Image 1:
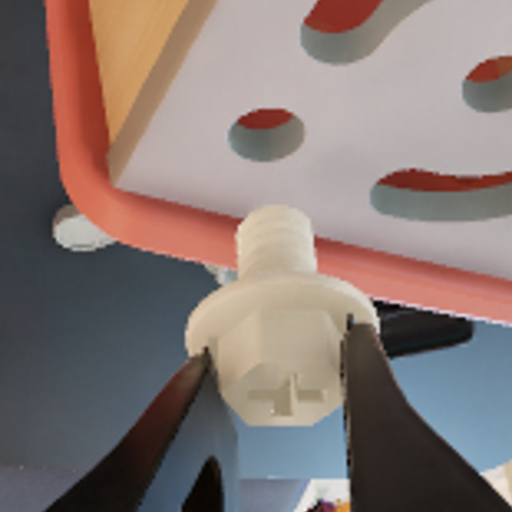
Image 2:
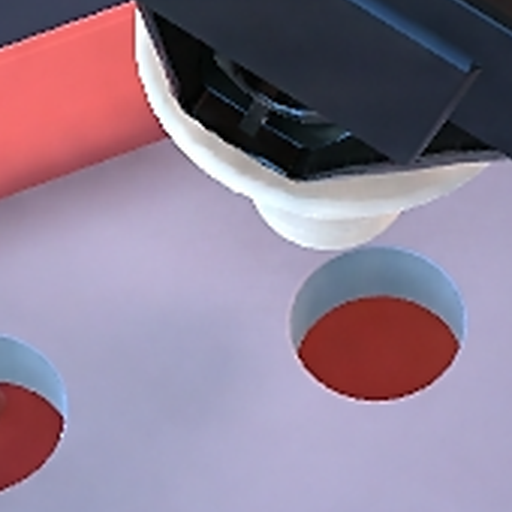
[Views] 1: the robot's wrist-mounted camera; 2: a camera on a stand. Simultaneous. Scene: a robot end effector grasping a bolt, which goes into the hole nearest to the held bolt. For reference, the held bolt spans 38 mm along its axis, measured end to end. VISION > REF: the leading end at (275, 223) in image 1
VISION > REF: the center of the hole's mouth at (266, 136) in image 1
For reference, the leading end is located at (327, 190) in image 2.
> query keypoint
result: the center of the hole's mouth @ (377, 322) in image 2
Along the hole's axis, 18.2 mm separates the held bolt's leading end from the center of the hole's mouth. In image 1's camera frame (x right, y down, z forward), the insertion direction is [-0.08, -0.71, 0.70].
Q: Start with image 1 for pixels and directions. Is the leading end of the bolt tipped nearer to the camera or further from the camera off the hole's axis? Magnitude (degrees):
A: further, 5 deg
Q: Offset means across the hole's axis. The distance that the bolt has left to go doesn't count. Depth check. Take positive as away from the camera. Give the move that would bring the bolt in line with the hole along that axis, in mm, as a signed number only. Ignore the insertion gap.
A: -4.9
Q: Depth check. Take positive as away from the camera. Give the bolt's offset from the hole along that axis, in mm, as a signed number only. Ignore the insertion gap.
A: +4.9
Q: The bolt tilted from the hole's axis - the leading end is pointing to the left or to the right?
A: right
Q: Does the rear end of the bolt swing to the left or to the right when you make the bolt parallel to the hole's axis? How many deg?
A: right, 2 deg
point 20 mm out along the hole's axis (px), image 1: (276, 215)
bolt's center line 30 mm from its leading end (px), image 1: (286, 353)
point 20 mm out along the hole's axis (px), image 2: (369, 212)
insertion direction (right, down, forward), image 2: [0.09, 0.48, 0.87]
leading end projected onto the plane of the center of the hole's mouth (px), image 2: (335, 291)
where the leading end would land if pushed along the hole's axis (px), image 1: (266, 152)
